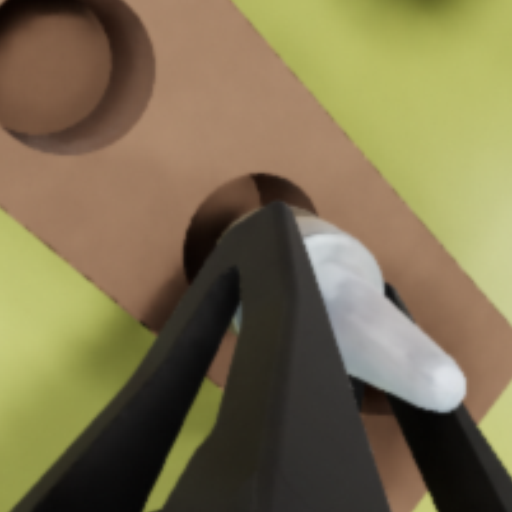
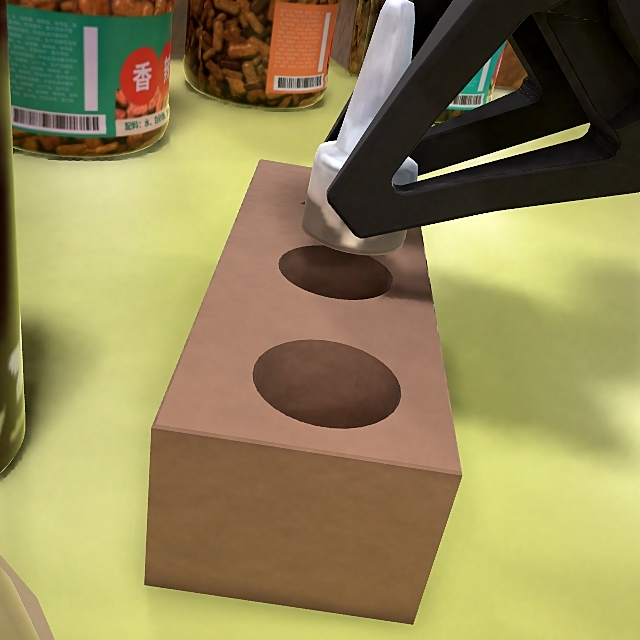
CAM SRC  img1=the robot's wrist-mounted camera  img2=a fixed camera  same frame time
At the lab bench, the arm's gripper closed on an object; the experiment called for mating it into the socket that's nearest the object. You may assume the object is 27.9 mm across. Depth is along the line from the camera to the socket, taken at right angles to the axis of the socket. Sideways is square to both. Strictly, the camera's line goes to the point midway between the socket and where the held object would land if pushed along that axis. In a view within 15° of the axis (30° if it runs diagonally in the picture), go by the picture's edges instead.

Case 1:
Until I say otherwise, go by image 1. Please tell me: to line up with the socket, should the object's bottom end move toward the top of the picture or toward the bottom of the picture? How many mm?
2 mm up
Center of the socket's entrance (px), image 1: (255,248)
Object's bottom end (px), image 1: (271,272)
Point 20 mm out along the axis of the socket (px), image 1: (298,273)
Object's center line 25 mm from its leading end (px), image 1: (333,314)
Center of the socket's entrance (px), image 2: (336,270)
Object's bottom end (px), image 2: (352,233)
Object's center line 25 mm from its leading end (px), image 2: (371,142)
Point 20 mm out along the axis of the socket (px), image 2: (348,203)
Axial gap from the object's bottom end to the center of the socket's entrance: 12 mm
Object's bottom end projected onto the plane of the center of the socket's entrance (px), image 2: (345,272)
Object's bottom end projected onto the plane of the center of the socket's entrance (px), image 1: (248,257)

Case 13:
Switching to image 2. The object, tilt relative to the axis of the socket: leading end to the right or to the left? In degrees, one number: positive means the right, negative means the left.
-1
